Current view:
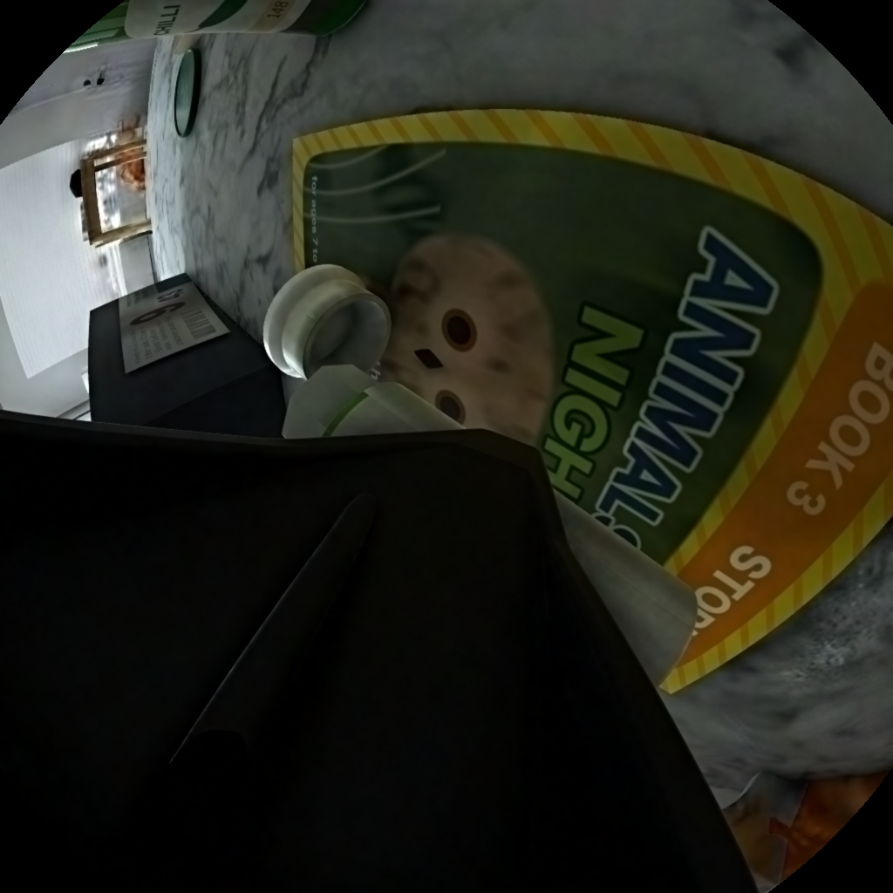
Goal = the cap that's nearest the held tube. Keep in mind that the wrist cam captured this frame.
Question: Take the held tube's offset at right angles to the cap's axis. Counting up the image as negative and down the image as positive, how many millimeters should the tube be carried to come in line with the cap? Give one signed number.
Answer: -15.9 mm

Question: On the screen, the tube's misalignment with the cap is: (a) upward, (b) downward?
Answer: (b) downward

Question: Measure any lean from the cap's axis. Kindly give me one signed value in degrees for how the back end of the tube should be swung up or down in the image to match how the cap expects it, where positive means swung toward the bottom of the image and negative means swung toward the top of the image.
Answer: +2°

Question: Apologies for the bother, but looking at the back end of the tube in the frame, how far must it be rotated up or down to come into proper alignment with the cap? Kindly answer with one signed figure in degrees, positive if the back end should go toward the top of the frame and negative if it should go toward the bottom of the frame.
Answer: -2°

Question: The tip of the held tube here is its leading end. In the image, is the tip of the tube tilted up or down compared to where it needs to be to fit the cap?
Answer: down

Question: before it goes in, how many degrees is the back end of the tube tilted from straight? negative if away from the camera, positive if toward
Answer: -2°

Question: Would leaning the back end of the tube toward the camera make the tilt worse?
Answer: No

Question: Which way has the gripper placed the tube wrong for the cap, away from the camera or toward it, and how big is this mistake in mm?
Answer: Toward the camera, 5.6 mm.

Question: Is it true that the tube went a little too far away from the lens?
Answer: No

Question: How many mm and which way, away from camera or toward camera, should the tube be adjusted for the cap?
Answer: 5.6 mm away from the camera.
